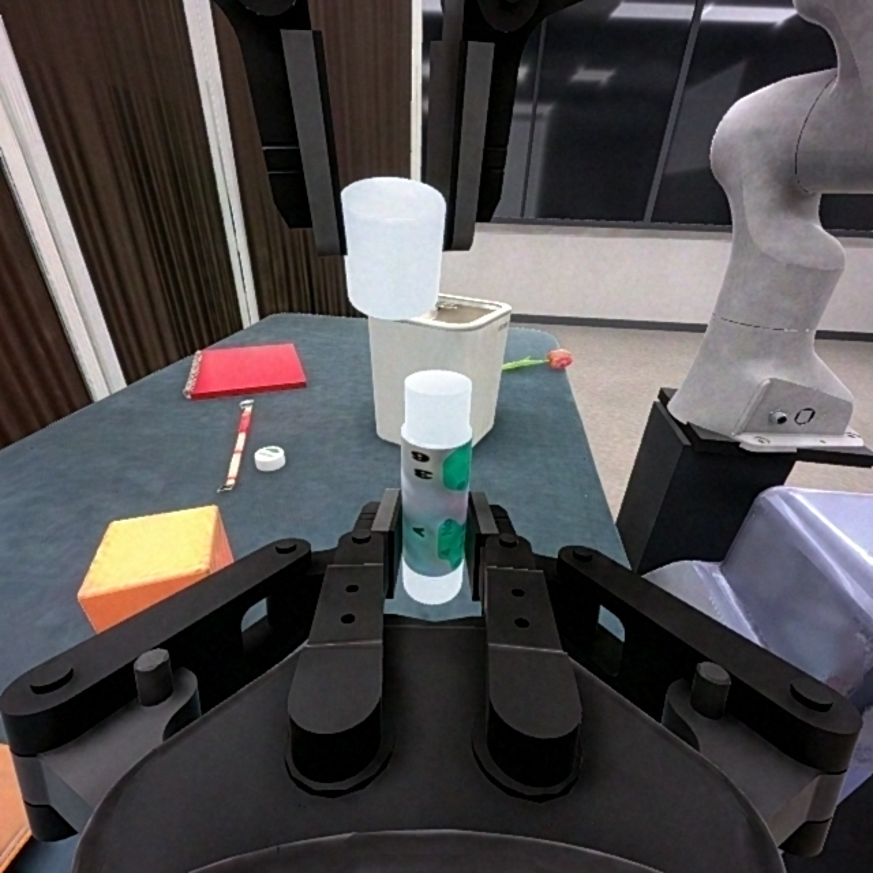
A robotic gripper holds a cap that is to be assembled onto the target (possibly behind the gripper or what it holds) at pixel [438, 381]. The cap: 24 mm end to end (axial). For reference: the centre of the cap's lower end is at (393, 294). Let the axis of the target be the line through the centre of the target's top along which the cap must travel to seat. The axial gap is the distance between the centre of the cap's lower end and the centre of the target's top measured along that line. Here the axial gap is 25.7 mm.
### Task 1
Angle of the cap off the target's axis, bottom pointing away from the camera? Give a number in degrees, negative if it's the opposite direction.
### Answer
21

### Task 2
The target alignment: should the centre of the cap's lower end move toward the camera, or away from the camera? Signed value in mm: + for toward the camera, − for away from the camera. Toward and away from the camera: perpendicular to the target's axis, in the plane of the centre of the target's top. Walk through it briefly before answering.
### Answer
Bottom at (393, 294), target at (438, 381)
Gap along the axis ≈ 25.7 mm
Pushed straight on, it lands at (395, 384)
Its miss has a component of 3.8 px toward the camera
Scale that way ≈ 1.29 px/mm
Offset = 3.8 / 1.29 = 2.9 mm
Final answer: -2.9

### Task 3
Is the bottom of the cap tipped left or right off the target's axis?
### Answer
left

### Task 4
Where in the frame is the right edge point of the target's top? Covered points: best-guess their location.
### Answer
(472, 381)

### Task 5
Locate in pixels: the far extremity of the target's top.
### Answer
(437, 369)

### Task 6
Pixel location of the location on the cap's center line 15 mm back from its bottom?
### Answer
(393, 237)

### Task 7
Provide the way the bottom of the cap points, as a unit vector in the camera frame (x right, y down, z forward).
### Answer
[-0.07, 0.63, 0.77]

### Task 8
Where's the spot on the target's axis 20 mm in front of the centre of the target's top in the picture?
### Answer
(440, 314)

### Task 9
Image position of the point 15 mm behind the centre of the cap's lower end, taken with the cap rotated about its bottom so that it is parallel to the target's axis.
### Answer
(392, 230)
